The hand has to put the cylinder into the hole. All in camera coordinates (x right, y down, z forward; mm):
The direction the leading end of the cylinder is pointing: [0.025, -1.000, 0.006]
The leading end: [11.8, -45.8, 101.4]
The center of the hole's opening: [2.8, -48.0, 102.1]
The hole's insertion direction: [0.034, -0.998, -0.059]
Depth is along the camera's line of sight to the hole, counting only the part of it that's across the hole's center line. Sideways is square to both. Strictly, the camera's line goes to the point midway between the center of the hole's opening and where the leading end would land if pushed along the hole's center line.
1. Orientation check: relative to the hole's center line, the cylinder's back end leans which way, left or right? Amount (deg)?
right, 0.7°
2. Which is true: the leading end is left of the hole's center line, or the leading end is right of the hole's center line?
right
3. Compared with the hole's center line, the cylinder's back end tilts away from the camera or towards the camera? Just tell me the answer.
towards
